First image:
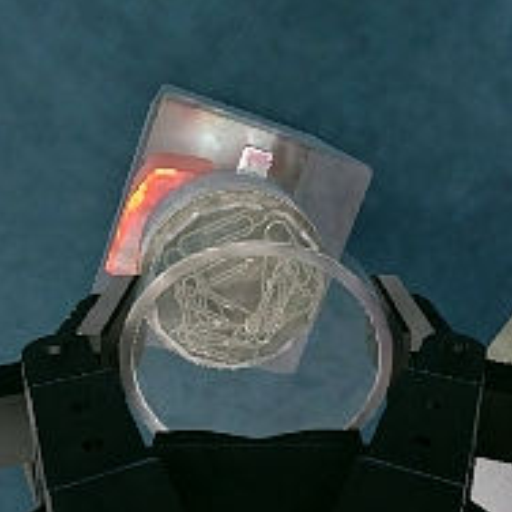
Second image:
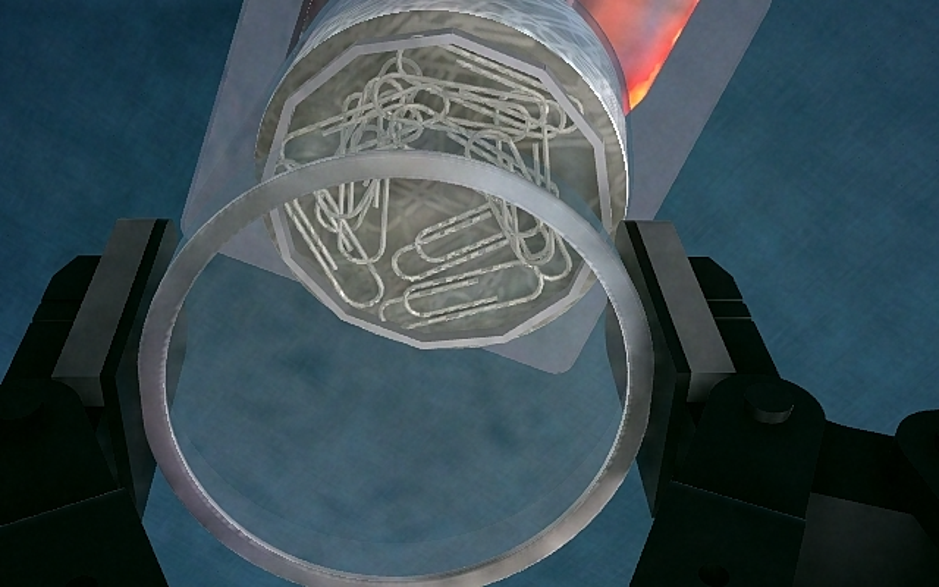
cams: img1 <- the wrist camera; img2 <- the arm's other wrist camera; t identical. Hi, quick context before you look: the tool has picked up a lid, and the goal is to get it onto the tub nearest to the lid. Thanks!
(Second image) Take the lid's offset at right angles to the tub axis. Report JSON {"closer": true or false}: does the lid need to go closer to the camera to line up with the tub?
{"closer": true}
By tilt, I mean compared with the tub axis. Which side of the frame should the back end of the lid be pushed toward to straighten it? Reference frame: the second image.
Left
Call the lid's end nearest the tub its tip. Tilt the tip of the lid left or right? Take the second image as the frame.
Right
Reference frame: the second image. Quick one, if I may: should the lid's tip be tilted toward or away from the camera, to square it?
Toward
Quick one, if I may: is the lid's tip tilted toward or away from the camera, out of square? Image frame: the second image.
Away
